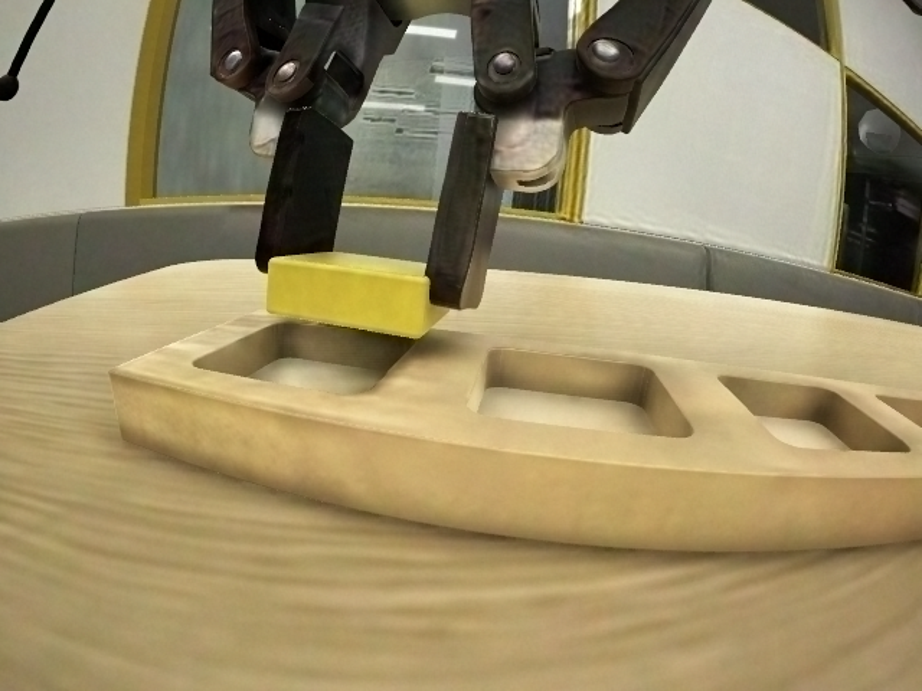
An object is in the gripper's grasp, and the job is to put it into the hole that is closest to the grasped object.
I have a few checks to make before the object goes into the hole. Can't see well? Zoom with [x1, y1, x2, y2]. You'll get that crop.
[20, 0, 560, 540]
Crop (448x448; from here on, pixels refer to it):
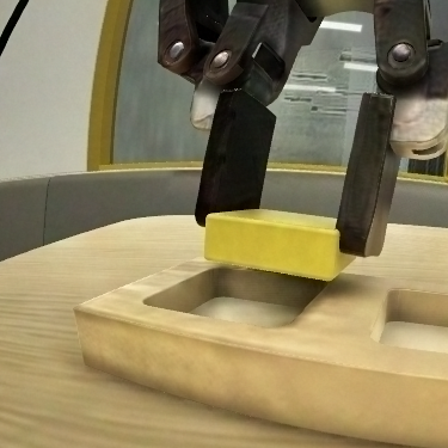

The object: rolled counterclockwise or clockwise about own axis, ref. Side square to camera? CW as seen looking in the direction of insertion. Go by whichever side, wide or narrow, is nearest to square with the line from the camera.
clockwise

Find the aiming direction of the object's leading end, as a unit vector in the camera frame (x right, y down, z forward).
[-0.14, 0.96, 0.25]

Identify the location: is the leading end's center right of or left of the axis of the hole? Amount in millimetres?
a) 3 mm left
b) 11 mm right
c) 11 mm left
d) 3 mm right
b

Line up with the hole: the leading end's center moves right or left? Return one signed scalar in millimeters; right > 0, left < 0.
-11

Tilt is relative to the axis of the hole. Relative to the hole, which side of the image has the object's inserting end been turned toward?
Left

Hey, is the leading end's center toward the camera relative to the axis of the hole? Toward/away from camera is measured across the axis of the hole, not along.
no

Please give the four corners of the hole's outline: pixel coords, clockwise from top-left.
(134, 302), (216, 265), (332, 279), (283, 330)

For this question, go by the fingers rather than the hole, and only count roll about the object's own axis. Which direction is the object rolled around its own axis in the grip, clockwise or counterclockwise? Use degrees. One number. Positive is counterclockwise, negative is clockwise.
+6

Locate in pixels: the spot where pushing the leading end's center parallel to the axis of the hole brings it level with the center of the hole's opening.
(285, 280)

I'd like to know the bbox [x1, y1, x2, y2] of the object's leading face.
[201, 244, 356, 283]

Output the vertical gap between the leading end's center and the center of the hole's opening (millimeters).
5 mm

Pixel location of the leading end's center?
(285, 260)

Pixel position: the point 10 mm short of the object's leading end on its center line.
(289, 220)

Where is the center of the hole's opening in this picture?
(241, 290)
